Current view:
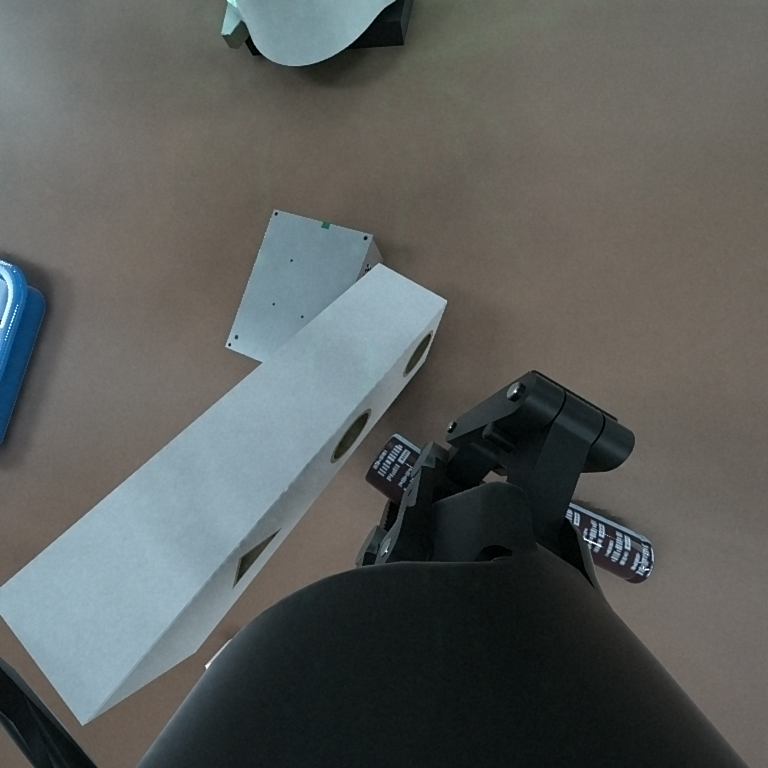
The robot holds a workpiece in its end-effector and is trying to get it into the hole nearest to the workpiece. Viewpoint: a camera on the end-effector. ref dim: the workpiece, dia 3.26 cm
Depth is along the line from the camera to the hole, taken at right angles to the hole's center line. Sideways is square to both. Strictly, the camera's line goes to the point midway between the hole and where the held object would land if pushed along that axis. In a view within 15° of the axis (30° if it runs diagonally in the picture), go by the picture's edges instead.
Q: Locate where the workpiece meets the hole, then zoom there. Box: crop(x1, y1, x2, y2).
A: crop(290, 390, 430, 530)
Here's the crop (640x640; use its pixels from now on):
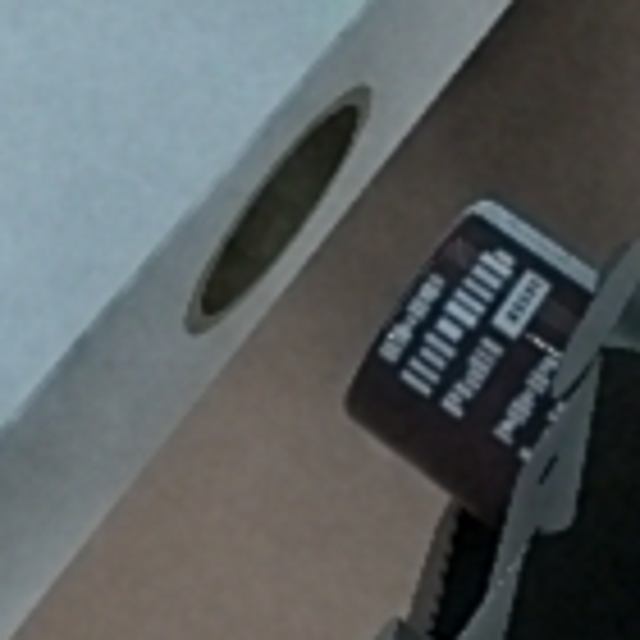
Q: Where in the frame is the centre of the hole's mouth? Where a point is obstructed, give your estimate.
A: (283, 209)
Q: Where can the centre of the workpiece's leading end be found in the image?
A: (412, 302)
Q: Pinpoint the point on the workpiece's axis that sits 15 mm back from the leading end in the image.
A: (509, 371)
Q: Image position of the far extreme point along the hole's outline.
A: (302, 223)
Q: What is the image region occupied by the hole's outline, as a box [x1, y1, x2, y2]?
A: [200, 103, 358, 315]
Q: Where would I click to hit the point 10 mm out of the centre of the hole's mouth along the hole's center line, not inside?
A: (342, 252)
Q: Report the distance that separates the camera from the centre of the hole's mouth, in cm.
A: 18.2 cm
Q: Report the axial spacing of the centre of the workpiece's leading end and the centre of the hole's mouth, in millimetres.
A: 21.6 mm
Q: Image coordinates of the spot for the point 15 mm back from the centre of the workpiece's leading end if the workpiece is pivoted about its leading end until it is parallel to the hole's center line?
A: (509, 372)
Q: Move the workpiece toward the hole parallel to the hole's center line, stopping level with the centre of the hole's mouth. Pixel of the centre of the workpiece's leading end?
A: (280, 205)
